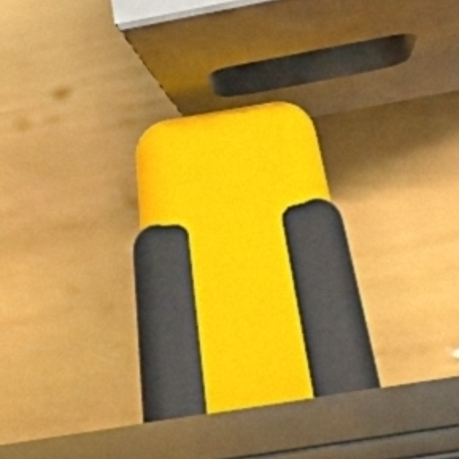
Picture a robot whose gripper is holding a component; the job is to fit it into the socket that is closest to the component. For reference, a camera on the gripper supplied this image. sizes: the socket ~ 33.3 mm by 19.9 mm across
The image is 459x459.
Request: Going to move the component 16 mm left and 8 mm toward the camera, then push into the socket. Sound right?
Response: No. That move goes the wrong way. Tilt the component's back end 22° away from the camera, pivoting on its leading end. Roll it 2° counterclockwise, as seen from its back end. Shift the component 16 mm right and 8 mm toward the camera. Then push it straight in.
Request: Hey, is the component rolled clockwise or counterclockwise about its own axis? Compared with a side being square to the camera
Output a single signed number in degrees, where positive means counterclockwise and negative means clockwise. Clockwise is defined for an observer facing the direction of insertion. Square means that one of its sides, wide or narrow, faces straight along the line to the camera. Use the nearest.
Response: 2
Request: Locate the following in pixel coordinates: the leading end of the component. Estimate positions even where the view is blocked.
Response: (223,127)
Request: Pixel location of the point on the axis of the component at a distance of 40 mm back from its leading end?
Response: (256,353)
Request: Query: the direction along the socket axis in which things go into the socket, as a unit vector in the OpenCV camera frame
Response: [-0.16, -0.96, 0.23]
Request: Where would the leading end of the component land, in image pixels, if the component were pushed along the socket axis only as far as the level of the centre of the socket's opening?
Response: (218,97)
